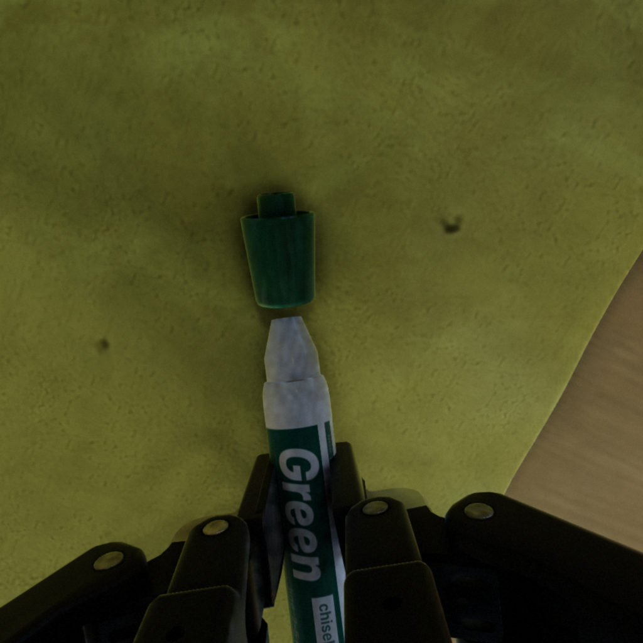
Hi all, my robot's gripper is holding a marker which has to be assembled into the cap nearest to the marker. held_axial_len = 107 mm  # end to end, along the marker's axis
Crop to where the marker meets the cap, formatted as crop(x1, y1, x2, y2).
crop(130, 250, 400, 520)
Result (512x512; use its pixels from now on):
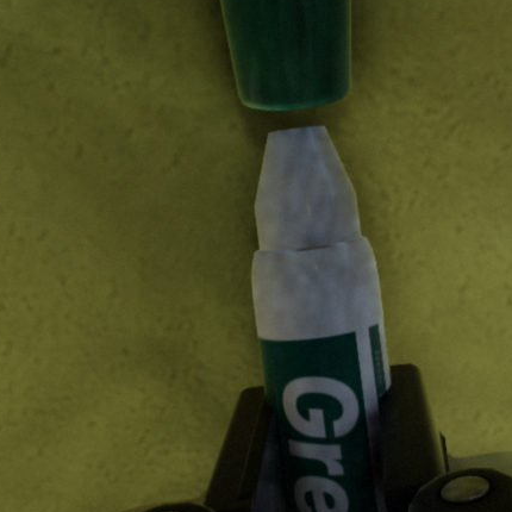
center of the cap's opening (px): (295, 94)
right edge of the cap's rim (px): (346, 90)
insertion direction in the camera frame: [-0.07, -0.95, -0.31]
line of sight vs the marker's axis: 87.6°
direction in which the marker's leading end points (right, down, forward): [-0.12, -0.99, 0.03]
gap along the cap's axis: 4 mm
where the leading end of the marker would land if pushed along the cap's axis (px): (293, 100)
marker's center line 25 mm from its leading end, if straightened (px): (312, 287)
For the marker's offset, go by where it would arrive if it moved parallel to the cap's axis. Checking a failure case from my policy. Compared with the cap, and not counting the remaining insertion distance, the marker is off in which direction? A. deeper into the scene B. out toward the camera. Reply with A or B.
B
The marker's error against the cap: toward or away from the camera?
Toward
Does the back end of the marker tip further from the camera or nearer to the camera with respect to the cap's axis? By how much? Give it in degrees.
nearer, 19.6°
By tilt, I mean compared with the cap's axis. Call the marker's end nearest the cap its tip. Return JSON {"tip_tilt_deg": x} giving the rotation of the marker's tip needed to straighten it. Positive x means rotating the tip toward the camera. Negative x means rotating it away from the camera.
{"tip_tilt_deg": 19.6}
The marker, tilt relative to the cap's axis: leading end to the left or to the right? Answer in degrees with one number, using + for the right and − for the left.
-1.4
